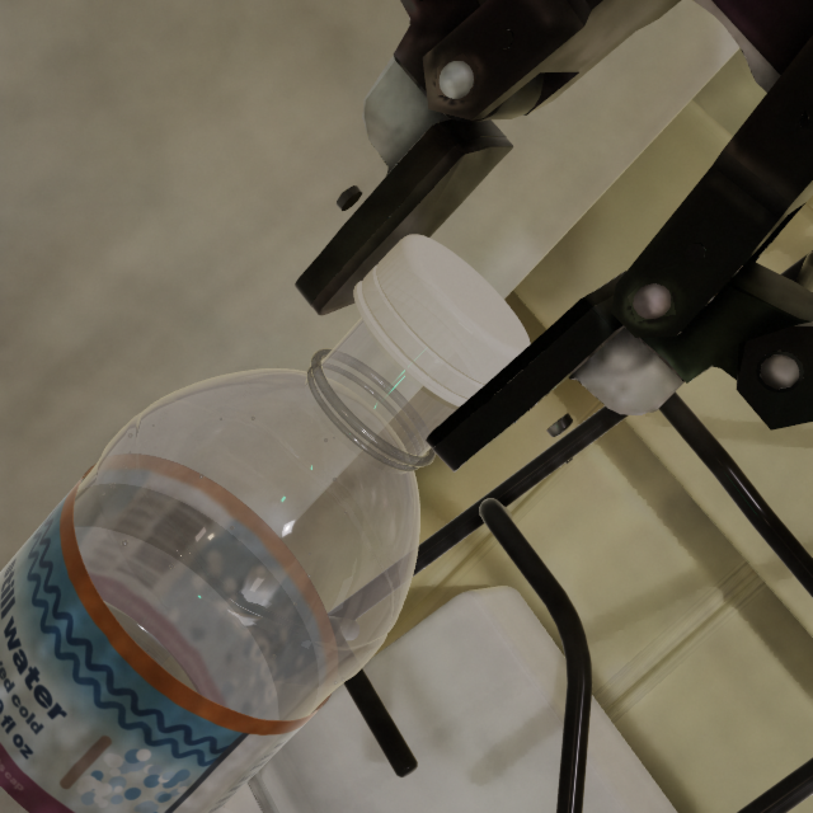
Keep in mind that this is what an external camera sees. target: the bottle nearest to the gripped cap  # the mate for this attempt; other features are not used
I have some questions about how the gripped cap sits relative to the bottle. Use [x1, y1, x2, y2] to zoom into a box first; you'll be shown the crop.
[170, 220, 520, 570]
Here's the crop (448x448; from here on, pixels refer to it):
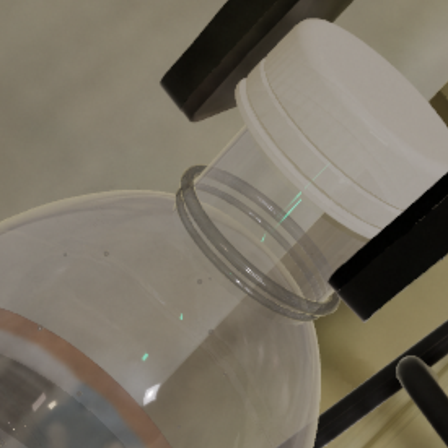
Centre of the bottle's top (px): [265, 233]
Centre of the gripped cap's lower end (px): [320, 160]
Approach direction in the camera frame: [-0.65, 0.70, 0.30]
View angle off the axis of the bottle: 71.6°
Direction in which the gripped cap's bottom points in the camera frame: [-0.66, 0.66, 0.35]
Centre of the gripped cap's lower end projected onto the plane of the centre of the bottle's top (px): [238, 248]
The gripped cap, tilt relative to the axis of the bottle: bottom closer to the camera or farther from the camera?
Farther
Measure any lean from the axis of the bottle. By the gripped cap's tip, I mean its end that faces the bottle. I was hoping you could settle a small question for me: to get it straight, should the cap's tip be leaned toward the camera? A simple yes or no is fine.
Yes
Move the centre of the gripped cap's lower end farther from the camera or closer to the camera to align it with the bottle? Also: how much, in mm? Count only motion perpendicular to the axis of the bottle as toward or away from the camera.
12.1 mm farther
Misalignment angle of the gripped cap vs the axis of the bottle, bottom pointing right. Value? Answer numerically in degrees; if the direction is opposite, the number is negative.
-1.4
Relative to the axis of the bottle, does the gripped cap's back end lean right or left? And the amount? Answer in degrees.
1.4° right
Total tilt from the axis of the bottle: 3.3°
